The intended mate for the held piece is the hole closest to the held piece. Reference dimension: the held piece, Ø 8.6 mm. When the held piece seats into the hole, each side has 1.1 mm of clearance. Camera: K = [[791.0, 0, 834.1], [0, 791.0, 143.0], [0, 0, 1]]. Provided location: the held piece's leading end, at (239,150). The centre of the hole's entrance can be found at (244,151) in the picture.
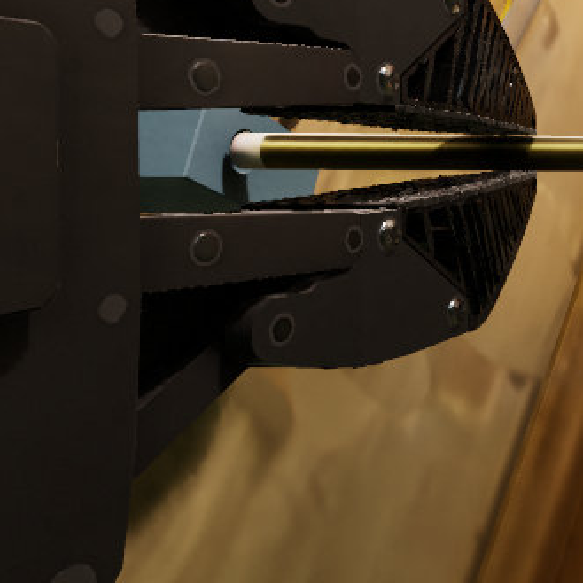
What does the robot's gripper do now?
Move the held piece 5 mm farther from the camera. Then slide it straight in.
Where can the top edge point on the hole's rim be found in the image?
(244,128)
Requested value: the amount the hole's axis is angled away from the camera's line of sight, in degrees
59
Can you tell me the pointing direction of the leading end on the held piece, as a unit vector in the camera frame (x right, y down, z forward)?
[-0.99, -0.01, -0.12]
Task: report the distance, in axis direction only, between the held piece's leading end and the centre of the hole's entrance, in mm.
2
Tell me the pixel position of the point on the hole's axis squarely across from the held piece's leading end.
(253,151)
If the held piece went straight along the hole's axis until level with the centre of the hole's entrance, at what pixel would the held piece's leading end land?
(230,150)
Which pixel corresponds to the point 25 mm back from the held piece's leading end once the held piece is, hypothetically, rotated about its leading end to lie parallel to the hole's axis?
(351,152)
